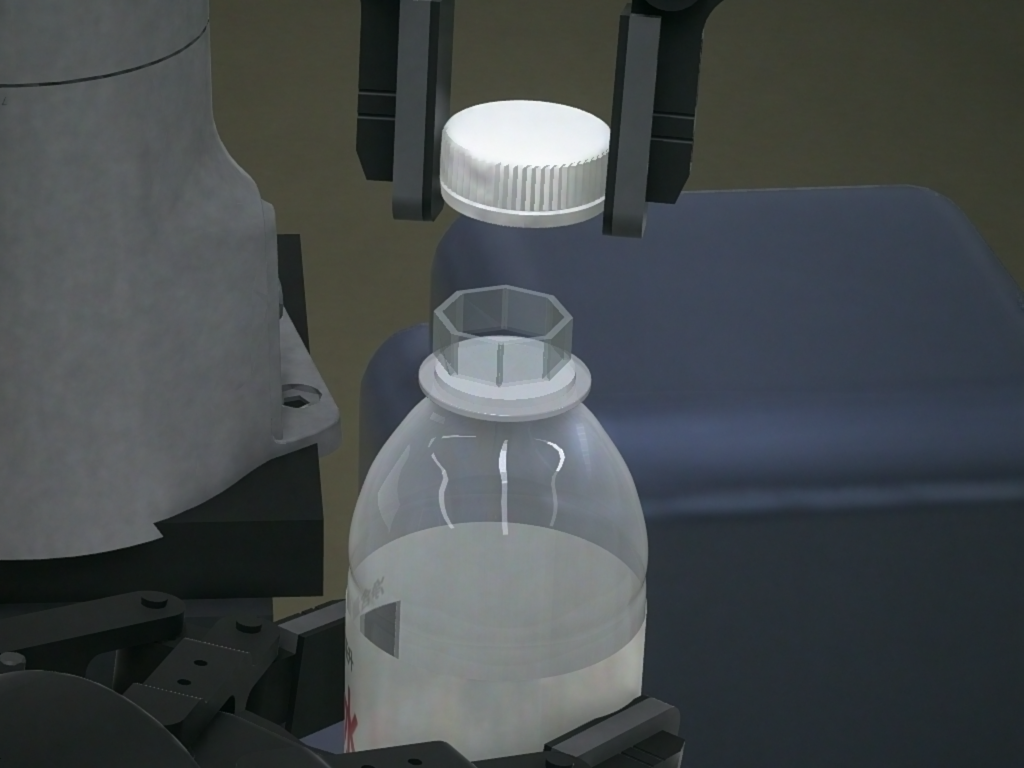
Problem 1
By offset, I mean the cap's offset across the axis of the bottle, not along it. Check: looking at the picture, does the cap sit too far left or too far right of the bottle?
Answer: Too far right
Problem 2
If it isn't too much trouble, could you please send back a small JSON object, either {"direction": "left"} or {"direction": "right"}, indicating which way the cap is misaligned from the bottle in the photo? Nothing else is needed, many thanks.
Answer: {"direction": "right"}
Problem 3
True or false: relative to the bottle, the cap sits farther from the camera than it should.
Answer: False
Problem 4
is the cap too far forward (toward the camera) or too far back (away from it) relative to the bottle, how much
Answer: too far forward, 3.0 mm
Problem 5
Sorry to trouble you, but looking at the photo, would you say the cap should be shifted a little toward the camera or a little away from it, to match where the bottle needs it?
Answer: away
